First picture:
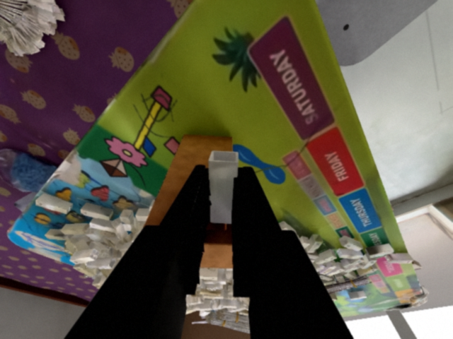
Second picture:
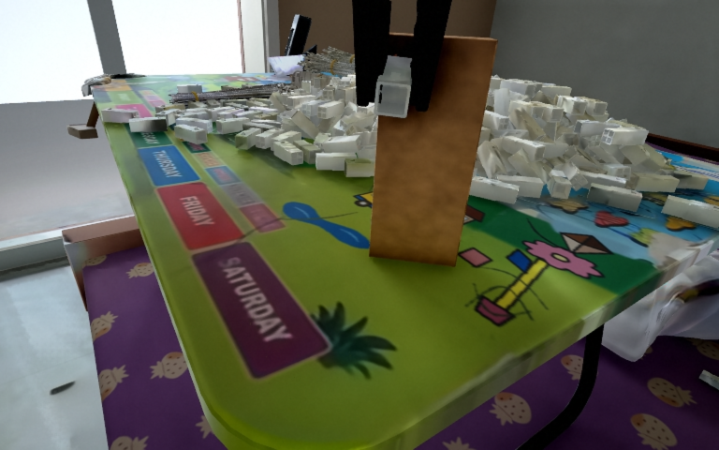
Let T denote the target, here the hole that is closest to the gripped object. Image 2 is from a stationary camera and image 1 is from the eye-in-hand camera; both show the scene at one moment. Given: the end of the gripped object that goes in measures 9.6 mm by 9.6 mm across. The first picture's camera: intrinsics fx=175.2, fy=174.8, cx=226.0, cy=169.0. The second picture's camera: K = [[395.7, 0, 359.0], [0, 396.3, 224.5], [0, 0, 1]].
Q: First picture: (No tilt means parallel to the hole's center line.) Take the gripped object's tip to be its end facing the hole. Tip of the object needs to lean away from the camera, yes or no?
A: Yes

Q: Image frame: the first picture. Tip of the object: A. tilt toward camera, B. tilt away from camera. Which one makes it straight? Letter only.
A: B

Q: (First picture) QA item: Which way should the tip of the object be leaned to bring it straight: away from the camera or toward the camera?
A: The tip should be leaned 12° away from the camera.

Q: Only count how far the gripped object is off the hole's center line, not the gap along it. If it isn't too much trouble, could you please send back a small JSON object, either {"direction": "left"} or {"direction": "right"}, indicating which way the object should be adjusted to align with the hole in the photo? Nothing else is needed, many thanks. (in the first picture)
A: {"direction": "left"}

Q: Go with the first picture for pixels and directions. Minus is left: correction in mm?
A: -3.2 mm

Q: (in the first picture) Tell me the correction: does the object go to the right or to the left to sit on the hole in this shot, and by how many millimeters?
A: To the left, 3.2 millimeters

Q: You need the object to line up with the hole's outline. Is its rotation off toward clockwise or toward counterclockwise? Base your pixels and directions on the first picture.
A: It's off toward clockwise.
